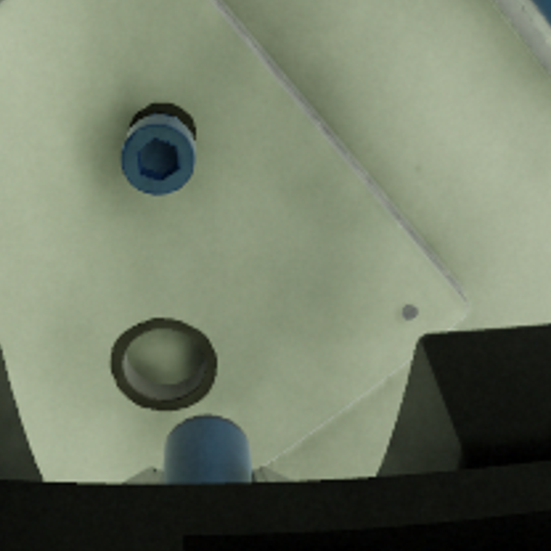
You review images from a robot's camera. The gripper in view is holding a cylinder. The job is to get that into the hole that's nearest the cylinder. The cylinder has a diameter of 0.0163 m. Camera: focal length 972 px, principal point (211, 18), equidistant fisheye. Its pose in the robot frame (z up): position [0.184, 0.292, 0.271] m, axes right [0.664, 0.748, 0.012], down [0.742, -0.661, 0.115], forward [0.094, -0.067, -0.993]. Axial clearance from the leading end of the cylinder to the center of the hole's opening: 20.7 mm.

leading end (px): (207, 451)
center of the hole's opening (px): (164, 365)
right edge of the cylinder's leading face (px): (250, 452)
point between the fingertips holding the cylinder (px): (203, 487)
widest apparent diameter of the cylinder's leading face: 86 px
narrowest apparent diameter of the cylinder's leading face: 74 px
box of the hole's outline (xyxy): [122, 328, 206, 401]
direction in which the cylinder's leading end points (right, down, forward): [-0.01, -0.02, 1.00]
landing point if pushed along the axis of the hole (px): (206, 399)
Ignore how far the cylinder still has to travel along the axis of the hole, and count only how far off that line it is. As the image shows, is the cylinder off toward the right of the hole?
Yes
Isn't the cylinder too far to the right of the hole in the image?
Yes
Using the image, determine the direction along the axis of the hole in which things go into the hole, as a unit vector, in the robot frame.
[0.00, 0.00, -1.00]
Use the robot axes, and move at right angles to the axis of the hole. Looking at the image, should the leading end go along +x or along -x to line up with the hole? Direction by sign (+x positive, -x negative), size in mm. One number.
-11.7
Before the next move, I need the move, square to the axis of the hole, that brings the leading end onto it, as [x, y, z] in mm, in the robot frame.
[-11.7, -1.0, 0.0]
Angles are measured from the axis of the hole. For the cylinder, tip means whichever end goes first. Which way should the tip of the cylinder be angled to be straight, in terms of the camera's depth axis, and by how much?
Toward the camera, 5°
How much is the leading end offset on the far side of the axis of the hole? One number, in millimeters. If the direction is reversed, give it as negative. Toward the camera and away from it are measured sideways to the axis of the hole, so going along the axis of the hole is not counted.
7.8
